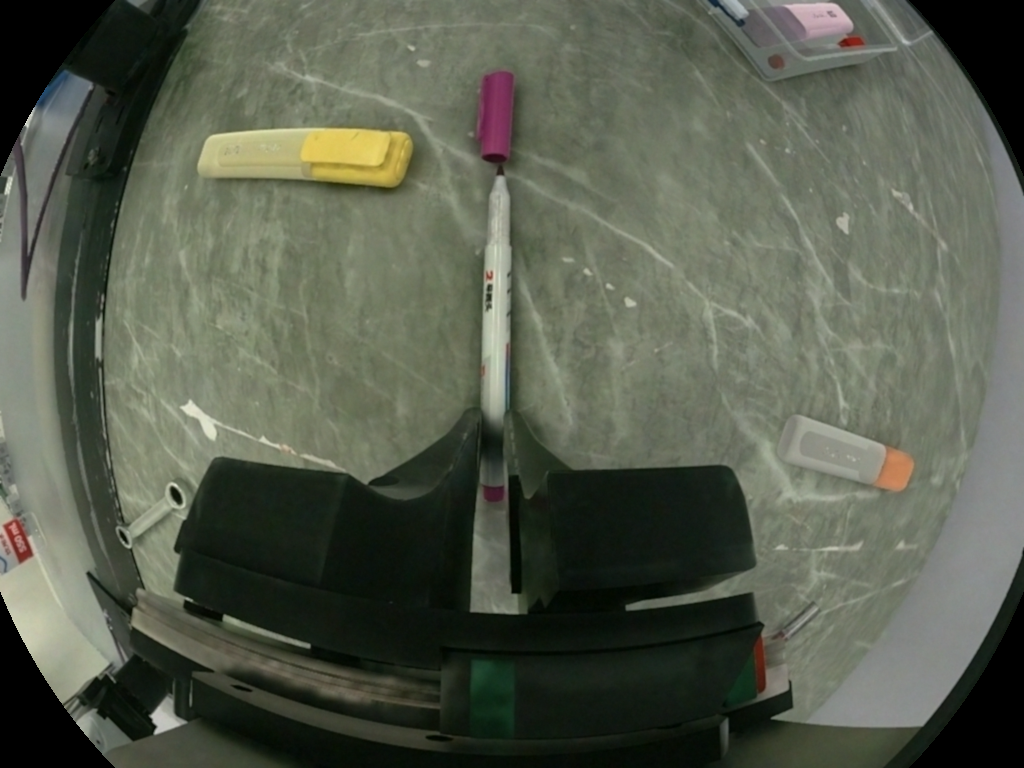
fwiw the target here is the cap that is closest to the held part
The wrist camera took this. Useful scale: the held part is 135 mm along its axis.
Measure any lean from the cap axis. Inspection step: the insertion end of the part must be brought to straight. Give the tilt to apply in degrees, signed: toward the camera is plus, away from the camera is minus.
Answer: 4°
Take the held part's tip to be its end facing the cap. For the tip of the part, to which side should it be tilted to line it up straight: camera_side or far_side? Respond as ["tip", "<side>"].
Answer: ["tip", "camera_side"]
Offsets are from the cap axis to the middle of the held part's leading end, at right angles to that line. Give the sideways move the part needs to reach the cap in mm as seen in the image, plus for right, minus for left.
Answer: -2.4 mm
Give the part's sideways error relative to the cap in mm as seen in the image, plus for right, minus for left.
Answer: +2.4 mm
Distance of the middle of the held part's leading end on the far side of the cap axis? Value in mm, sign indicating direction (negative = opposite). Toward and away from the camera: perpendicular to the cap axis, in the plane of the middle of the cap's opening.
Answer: +4.4
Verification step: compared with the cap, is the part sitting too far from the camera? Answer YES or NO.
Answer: YES
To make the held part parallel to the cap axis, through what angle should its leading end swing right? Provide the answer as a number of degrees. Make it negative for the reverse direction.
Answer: +1
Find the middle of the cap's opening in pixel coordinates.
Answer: (495, 158)
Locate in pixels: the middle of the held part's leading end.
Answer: (500, 165)
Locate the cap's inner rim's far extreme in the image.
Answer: (494, 162)
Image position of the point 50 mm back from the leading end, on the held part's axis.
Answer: (497, 284)
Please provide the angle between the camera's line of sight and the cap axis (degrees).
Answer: 67 degrees
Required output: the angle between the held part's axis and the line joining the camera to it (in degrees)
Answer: 64 degrees
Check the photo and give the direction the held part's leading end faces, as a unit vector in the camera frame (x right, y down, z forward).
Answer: [0.02, -0.99, -0.12]
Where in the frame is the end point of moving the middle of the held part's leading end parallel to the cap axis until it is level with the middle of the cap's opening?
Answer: (500, 162)
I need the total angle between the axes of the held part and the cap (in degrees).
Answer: 4 degrees
